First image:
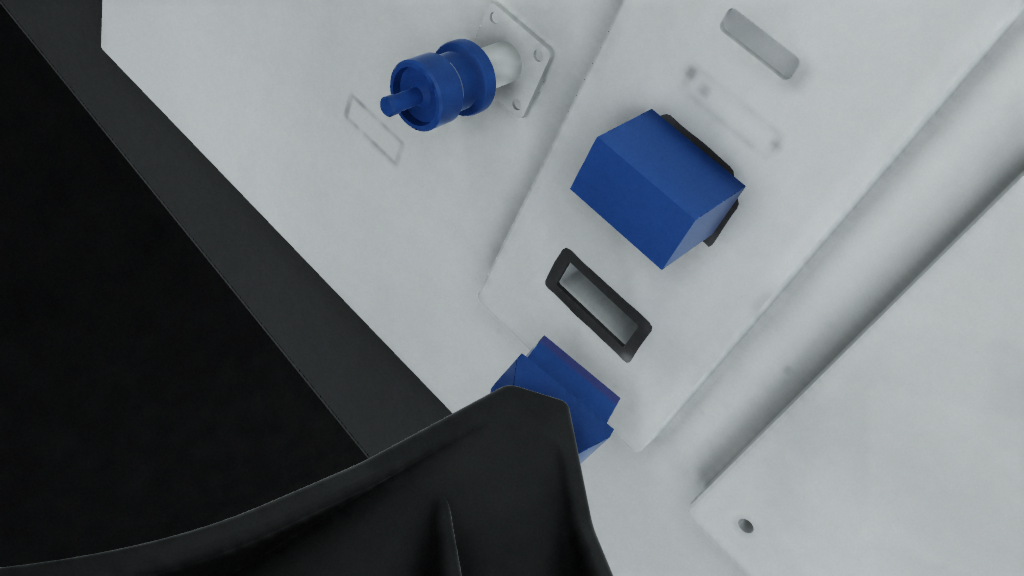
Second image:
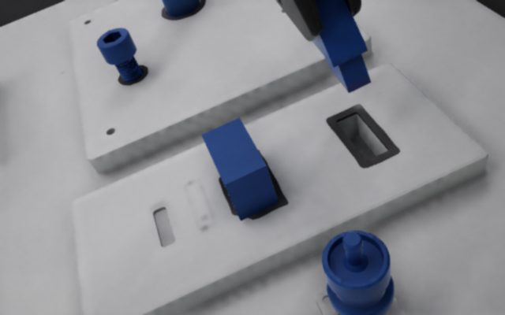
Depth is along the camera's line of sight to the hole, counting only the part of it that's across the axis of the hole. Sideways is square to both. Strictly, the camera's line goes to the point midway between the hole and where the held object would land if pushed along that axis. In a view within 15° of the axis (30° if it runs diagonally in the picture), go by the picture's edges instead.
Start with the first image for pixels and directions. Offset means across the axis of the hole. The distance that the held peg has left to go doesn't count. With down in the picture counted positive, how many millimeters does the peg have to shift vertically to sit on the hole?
-9 mm
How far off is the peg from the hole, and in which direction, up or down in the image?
9 mm down
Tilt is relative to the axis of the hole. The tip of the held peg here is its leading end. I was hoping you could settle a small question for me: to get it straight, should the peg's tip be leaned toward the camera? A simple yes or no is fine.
Yes
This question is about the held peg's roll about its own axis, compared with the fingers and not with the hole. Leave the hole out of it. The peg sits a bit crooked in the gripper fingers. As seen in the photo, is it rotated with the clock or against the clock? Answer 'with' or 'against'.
with
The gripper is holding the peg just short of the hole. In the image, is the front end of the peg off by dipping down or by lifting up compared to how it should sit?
up
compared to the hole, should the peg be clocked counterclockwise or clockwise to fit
counterclockwise
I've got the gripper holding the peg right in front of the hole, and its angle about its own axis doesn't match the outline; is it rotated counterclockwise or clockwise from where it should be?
It's rotated 6° clockwise from where it should be.
